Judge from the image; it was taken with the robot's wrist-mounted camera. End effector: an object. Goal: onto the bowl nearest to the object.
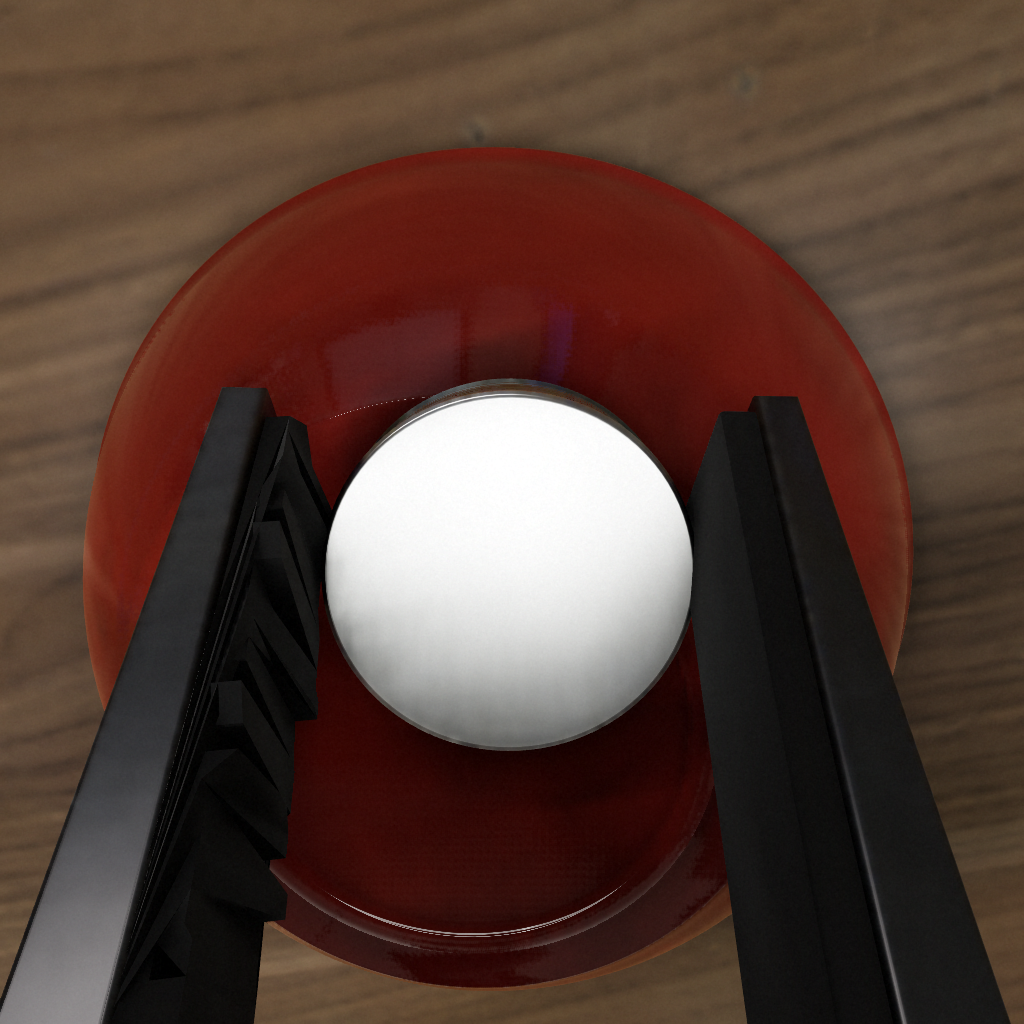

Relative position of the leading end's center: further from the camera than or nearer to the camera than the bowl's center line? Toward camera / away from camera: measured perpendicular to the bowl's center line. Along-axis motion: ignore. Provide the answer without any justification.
Nearer

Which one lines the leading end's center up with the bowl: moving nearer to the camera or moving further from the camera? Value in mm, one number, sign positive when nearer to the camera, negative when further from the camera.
-27.6

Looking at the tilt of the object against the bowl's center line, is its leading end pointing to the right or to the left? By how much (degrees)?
Left, 3 degrees

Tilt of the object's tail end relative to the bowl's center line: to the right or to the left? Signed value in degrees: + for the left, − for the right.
-3

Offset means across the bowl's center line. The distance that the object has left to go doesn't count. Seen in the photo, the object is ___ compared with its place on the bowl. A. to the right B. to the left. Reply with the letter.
A

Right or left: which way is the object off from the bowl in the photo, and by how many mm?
Right, 1.2 mm

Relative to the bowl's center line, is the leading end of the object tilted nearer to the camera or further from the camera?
Further

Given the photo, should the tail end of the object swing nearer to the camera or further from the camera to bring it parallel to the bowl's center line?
Further
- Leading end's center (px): (509, 547)
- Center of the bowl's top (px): (458, 734)
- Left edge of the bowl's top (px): (231, 684)
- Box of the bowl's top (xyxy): [231, 509, 691, 925]
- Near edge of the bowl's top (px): (505, 515)
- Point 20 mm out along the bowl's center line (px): (434, 835)
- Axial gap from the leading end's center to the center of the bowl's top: 4.3 mm
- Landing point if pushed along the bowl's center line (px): (511, 536)
